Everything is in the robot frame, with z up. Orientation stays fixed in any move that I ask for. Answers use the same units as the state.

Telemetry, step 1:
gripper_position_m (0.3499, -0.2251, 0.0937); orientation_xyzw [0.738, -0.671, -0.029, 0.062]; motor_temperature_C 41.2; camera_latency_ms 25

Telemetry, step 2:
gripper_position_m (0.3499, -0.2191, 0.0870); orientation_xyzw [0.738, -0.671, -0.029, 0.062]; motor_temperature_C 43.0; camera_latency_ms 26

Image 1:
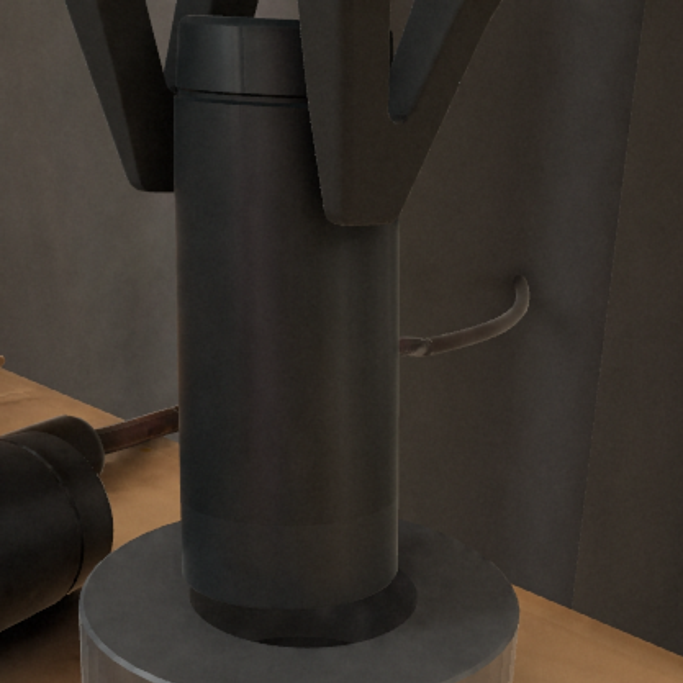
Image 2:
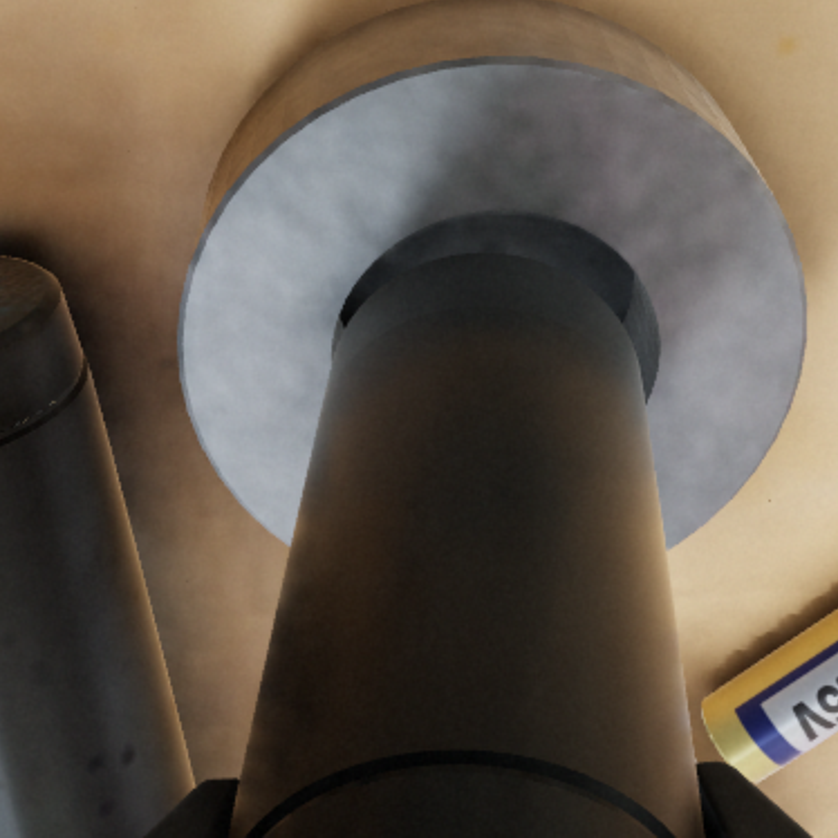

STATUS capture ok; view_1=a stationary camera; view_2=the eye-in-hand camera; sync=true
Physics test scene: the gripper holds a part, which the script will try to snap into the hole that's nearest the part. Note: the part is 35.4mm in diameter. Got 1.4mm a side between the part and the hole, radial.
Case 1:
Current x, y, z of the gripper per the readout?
(0.3499, -0.2191, 0.0870)
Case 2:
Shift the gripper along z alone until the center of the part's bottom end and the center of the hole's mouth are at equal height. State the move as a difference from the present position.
(0.0000, 0.0000, -0.0043)
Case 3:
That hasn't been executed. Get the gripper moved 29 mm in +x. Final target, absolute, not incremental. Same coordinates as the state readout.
(0.3789, -0.2191, 0.0870)
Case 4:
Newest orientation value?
[0.738, -0.671, -0.029, 0.062]
